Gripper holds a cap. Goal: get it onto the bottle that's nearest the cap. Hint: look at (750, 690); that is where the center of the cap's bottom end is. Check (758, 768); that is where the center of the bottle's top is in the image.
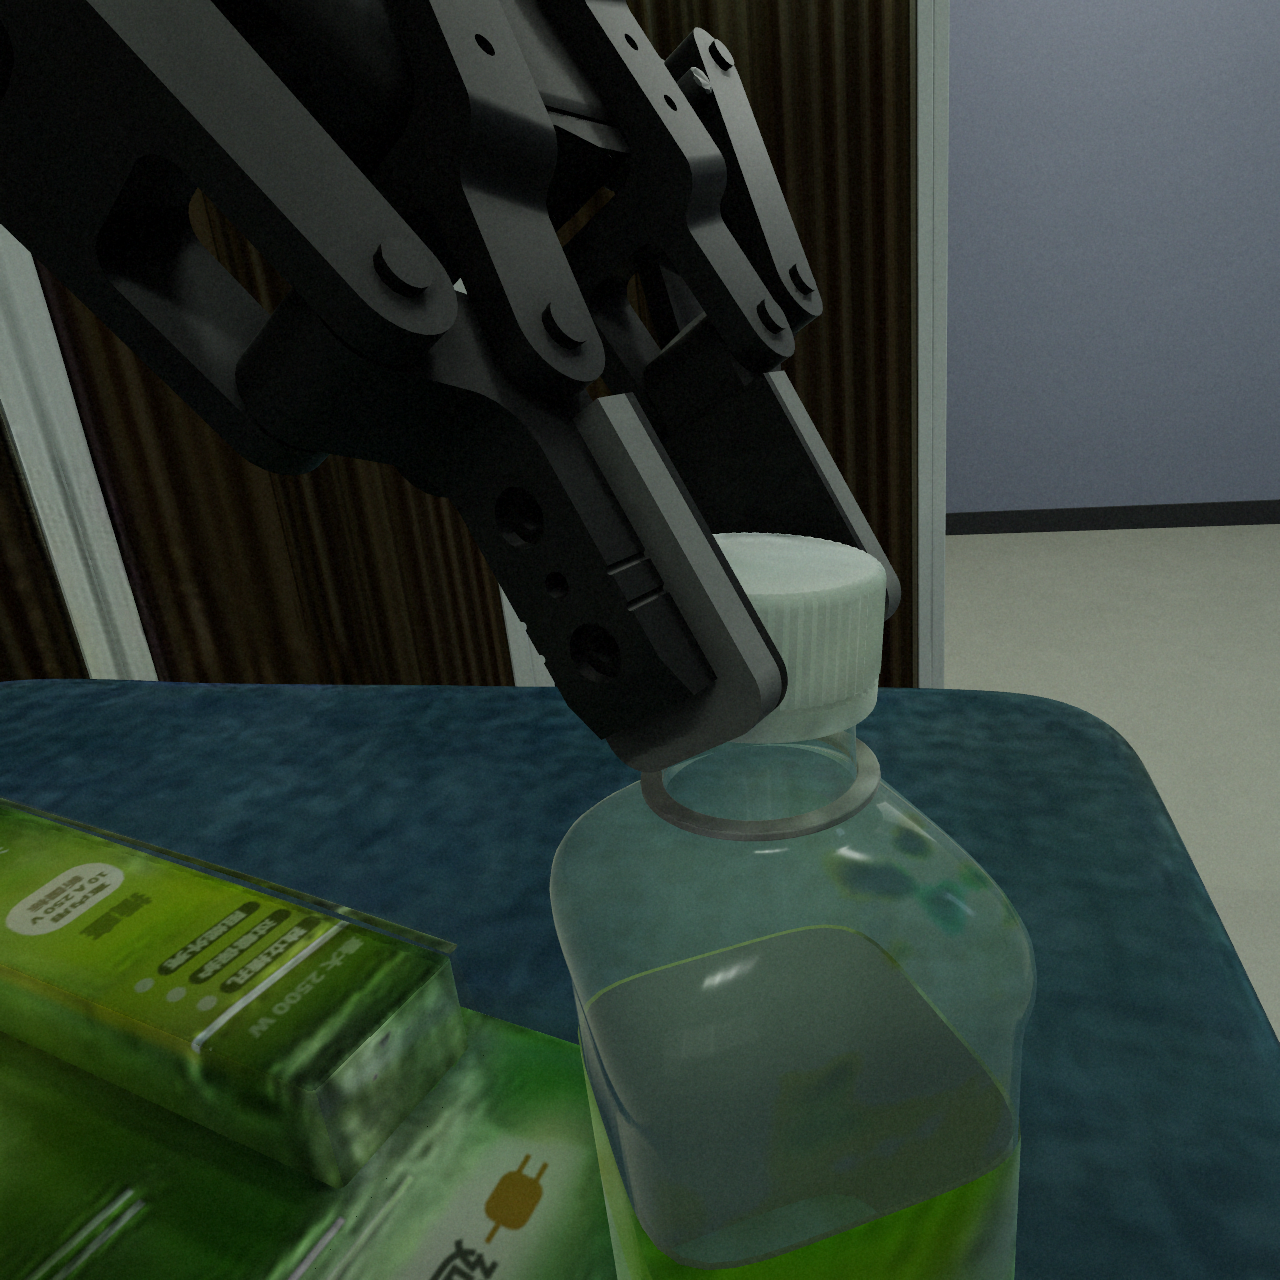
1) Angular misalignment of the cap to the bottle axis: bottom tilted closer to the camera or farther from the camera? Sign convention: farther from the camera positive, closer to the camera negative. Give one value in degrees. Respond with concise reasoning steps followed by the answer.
Bottom at (750, 690)
10 mm back along its center line: (753, 617)
If it were straight, that would be at (745, 617)
The difference has a component of 0.4 px farther from the camera
At about 2.64 px/mm, that's 0.4 / 2.64 = 0.2 mm
Its top leans asin(0.2 / 10) = 1° that way, so its bottom points closer to the camera
So: -1
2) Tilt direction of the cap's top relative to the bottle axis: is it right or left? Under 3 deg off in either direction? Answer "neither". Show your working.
Bottom at (750, 690)
10 mm back along its center line: (753, 617)
If it were straight, that would be at (745, 617)
The difference has a component of 7.2 px right
At about 7.95 px/mm, that's 7.2 / 7.95 = 0.9 mm
Its top leans asin(0.9 / 10) = 5° that way, so its bottom points left
So: right
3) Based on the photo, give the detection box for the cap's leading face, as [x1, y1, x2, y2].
[628, 647, 876, 744]
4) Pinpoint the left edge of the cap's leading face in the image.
(629, 687)
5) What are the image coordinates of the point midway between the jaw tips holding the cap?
(758, 639)
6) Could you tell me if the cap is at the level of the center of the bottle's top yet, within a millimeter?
no
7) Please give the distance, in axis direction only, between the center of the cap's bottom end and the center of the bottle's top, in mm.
11.5
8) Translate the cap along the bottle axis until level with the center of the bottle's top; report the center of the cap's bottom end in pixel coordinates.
(756, 768)
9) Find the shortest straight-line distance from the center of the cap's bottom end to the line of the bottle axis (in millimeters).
0.2
